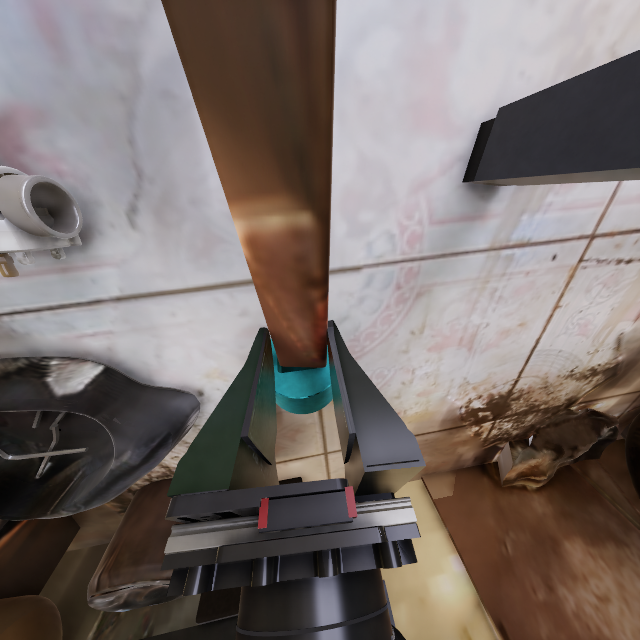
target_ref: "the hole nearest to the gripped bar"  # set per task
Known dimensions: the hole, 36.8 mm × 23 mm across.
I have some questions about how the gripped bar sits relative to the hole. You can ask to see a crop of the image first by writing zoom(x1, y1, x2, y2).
zoom(160, 200, 390, 430)
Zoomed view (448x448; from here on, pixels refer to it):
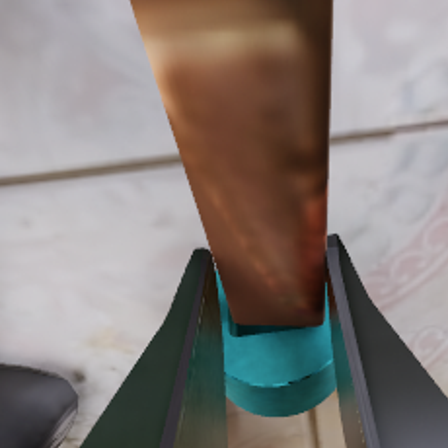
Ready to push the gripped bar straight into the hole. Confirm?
No. Roll the gripped bar 10.2° counterclockwise, as seen from its back end. Shift the gripped bar 0.0028 m left. Then push it straight in.
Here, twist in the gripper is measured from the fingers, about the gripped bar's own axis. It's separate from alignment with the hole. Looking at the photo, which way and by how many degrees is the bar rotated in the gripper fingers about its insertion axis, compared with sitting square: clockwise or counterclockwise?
clockwise, 7.5°
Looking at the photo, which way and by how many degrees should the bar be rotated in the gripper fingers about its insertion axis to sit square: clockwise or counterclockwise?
counterclockwise, 7.5°
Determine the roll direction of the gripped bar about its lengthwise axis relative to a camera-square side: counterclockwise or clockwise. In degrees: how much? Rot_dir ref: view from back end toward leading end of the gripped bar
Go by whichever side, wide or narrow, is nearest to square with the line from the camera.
clockwise, 11.8°
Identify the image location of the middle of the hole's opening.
(274, 306)
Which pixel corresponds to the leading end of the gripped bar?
(280, 300)
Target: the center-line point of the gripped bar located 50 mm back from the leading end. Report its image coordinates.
(268, 217)
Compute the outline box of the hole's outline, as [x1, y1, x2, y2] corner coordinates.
[228, 277, 323, 338]
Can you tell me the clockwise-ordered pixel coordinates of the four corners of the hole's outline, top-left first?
(228, 288), (315, 277), (323, 325), (228, 338)
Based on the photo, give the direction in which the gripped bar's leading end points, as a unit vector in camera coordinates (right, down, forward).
[0.01, 0.63, 0.78]
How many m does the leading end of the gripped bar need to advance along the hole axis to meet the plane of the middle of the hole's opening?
0.0032 m
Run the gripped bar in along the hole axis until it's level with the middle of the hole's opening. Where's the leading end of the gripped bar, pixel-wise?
(280, 304)
